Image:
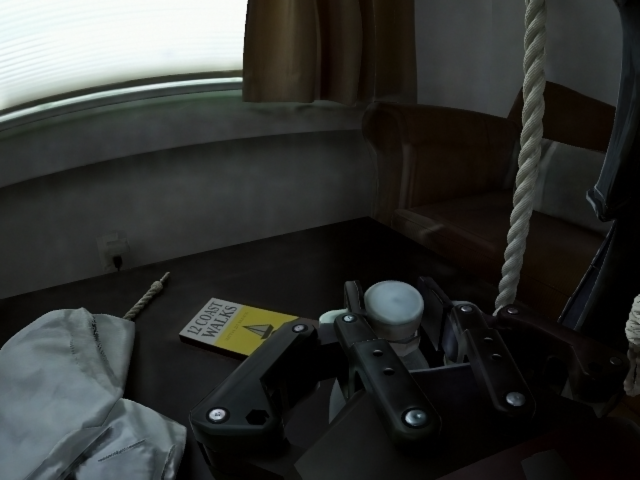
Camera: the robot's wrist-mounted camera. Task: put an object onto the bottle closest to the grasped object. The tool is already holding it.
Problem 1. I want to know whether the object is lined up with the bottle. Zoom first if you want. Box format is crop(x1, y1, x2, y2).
crop(310, 260, 420, 370)
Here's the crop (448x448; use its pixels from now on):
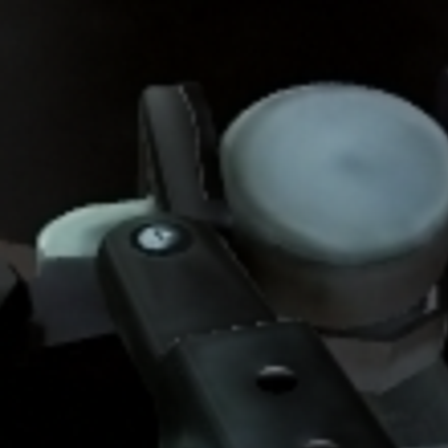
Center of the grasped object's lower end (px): [330, 231]
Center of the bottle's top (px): [355, 275]
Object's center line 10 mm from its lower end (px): [338, 175]
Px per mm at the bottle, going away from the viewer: 5.2
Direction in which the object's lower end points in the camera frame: [0.05, 0.80, 0.60]
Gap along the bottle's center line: 3.6 mm
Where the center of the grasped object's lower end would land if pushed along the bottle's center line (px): [326, 253]

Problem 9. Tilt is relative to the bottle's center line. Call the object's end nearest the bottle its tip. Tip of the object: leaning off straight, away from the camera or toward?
Away

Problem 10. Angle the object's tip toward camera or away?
toward

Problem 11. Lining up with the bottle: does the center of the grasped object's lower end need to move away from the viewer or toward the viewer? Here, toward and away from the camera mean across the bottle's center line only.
Toward

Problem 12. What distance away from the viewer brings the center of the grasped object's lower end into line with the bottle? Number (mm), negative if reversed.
-3.2

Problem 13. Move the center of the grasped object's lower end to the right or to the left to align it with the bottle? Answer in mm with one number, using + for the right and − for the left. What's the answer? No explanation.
+4.0

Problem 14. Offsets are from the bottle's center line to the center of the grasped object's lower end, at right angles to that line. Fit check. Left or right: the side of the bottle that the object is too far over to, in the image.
Left
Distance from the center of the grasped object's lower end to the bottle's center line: 5.1 mm
